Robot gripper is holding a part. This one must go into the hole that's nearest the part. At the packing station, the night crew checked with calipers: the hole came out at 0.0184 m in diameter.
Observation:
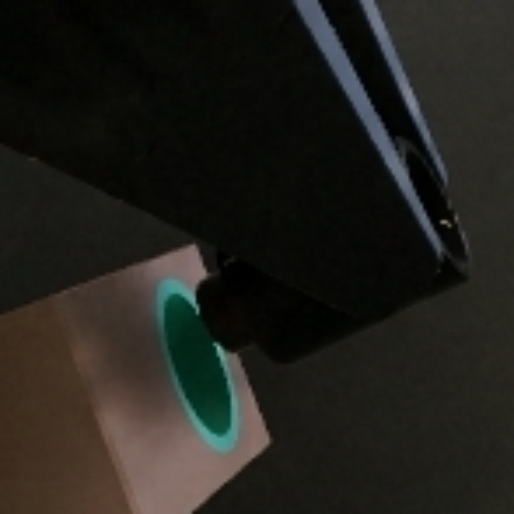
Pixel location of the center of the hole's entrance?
(198, 364)
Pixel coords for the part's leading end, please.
(214, 319)
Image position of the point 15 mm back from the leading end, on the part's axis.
(326, 263)
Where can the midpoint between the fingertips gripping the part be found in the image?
(422, 251)
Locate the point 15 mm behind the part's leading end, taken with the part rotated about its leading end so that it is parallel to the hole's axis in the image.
(332, 275)
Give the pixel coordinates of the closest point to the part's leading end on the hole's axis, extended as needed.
(248, 346)
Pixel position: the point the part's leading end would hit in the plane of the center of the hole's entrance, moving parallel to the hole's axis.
(163, 338)
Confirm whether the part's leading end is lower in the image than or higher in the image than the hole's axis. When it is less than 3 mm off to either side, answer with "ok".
Higher
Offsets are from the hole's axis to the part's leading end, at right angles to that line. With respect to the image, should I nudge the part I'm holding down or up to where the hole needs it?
down
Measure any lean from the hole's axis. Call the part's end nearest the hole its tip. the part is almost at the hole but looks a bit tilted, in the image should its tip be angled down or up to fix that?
its tip should be angled up.
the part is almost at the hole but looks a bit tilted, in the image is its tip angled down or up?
its tip is angled down.
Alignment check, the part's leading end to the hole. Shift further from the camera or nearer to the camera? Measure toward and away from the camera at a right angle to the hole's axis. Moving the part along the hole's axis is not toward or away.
Further
